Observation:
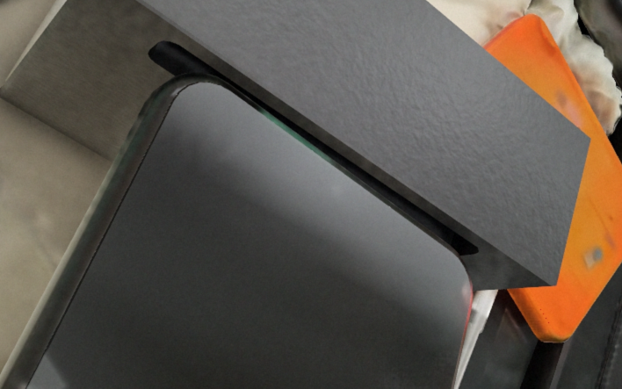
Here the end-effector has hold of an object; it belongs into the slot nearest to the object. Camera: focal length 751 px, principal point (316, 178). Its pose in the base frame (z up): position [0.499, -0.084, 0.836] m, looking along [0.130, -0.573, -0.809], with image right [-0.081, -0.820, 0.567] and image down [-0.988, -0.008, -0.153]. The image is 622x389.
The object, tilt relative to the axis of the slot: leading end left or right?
left
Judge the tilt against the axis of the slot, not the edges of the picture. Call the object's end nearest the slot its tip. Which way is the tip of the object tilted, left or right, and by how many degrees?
Left, 2 degrees
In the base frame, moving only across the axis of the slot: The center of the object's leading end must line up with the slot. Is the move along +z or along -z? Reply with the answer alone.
-z
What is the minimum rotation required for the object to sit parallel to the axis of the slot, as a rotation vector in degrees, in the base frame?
[-3, -5, 1]
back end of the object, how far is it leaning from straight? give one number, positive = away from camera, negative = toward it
-5°
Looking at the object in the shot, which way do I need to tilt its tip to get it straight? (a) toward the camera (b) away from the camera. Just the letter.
a
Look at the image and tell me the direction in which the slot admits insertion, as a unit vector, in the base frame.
[0.87, -0.50, 0.00]
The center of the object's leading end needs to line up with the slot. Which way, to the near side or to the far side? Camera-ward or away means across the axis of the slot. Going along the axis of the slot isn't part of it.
far side
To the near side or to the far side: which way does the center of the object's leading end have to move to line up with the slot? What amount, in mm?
2 mm to the far side
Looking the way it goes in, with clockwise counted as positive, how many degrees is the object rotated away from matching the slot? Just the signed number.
+2
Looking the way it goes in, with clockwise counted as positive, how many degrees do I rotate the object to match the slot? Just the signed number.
-2
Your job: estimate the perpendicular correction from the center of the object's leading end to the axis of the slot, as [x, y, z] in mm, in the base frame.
[0.8, 1.4, -3.0]
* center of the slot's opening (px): (328, 161)
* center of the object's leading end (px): (339, 173)
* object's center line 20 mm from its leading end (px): (307, 264)
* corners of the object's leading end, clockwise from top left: (185, 77), (207, 61), (470, 255), (442, 260)
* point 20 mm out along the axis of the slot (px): (291, 252)
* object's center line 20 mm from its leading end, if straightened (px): (303, 267)
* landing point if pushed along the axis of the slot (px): (343, 163)
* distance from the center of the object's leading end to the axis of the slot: 3 mm
